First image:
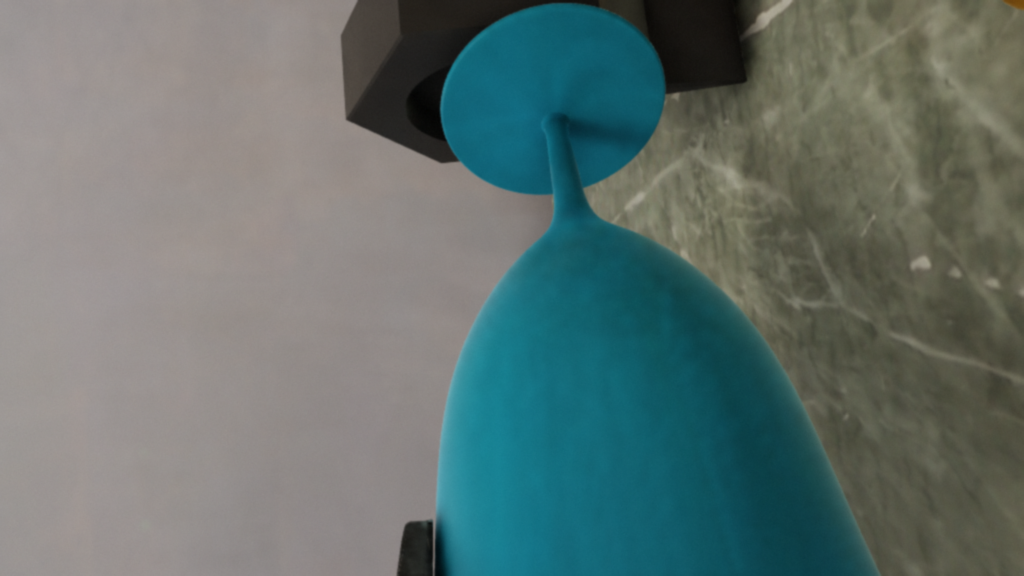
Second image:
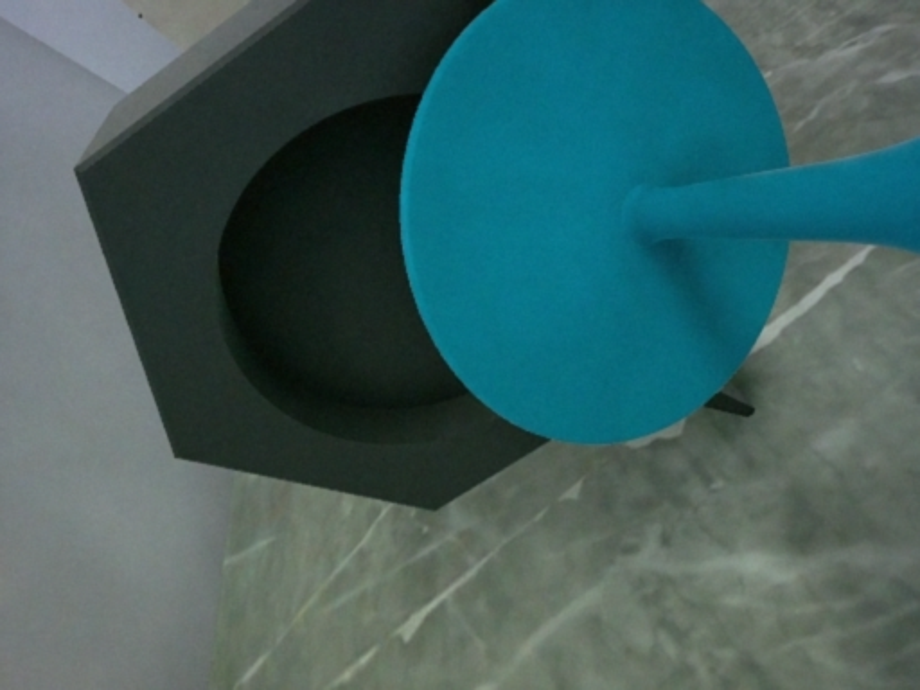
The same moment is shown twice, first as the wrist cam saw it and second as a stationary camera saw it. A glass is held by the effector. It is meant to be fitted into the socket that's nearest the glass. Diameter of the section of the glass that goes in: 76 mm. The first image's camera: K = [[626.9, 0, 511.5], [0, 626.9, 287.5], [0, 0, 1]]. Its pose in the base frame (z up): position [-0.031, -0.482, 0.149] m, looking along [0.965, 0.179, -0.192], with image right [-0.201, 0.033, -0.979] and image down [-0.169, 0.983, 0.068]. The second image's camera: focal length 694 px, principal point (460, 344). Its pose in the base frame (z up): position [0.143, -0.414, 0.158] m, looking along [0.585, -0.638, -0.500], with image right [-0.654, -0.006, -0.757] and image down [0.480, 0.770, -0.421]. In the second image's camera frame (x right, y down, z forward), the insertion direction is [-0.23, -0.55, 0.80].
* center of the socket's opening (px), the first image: (503, 105)
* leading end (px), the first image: (552, 109)
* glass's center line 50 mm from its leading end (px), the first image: (573, 214)
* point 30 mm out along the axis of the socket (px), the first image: (511, 177)
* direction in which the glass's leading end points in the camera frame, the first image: [-0.08, -0.79, 0.61]
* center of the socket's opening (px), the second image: (421, 295)
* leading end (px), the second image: (615, 217)
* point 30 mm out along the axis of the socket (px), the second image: (455, 386)
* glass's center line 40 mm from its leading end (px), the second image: (833, 201)
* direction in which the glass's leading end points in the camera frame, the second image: [-0.41, -0.12, 0.90]
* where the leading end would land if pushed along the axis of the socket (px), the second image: (573, 175)
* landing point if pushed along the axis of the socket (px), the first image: (546, 56)
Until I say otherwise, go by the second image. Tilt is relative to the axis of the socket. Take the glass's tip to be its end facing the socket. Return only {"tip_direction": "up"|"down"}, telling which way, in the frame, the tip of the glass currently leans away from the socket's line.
{"tip_direction": "down"}
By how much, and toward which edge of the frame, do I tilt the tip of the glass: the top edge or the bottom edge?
24° toward the top edge
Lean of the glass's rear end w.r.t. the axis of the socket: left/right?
right
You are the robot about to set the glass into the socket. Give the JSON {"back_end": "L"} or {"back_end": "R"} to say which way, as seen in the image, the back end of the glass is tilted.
{"back_end": "R"}
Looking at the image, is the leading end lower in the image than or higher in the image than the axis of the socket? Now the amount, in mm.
higher, 22.2 mm
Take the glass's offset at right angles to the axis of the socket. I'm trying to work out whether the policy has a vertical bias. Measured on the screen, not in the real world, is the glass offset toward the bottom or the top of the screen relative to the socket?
Top
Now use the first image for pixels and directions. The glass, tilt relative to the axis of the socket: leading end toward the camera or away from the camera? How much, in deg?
away, 27 deg
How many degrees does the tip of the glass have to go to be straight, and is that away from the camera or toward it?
27°, toward the camera
